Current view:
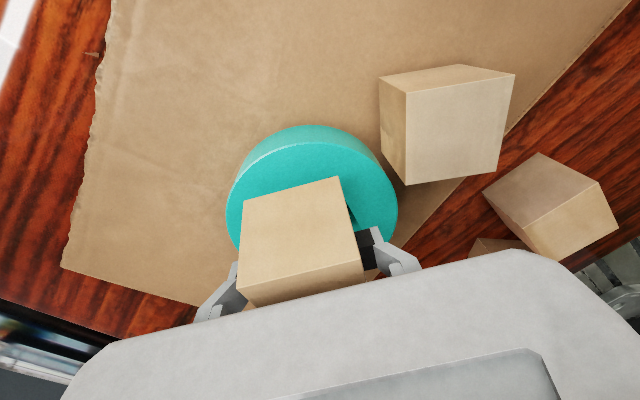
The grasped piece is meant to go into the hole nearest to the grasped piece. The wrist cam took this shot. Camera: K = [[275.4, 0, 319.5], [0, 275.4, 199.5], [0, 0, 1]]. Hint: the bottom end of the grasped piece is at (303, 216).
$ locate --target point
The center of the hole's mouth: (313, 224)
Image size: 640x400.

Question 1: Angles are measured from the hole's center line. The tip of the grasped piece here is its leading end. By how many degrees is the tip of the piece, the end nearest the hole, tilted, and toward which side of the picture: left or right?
4° to the left

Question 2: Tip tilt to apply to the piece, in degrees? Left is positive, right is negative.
-4°

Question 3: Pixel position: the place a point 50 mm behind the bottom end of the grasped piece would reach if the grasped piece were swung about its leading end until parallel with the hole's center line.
(304, 271)

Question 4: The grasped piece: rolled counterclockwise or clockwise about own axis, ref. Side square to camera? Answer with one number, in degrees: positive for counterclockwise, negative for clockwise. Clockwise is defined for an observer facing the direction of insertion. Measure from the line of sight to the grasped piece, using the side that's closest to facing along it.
11

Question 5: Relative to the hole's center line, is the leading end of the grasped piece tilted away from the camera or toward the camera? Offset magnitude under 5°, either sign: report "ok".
Toward

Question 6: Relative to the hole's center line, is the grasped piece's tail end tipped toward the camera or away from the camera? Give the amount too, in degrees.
Away, 15°

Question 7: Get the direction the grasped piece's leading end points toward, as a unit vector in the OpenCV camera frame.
[-0.13, -0.71, 0.69]

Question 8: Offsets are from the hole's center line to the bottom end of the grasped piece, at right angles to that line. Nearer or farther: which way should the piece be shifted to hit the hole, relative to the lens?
Farther

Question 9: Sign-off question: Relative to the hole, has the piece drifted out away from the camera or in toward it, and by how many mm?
In toward the camera, 20.6 mm

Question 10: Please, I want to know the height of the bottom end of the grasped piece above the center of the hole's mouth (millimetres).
19.2 mm

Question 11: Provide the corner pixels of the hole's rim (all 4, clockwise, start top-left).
(257, 212), (331, 176), (364, 234), (298, 263)

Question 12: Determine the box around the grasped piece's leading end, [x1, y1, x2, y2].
[243, 174, 352, 249]

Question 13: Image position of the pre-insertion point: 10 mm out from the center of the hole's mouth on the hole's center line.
(313, 232)

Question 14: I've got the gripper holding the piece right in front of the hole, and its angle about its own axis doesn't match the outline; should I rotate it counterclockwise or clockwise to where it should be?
Rotate it 13° counterclockwise.

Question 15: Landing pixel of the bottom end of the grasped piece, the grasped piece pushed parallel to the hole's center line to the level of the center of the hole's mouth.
(302, 202)
